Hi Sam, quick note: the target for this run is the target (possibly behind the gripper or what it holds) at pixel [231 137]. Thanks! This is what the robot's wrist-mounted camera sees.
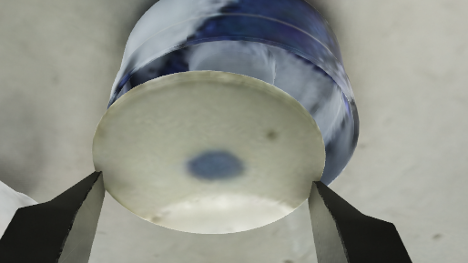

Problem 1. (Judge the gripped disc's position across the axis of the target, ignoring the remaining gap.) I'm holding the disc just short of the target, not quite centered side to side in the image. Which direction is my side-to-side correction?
Rightward.
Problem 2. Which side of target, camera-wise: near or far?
Far.
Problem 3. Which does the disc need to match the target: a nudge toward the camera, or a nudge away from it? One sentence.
It needs a nudge toward the camera.
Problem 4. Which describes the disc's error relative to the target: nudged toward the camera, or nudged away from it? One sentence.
It's nudged away from the camera.
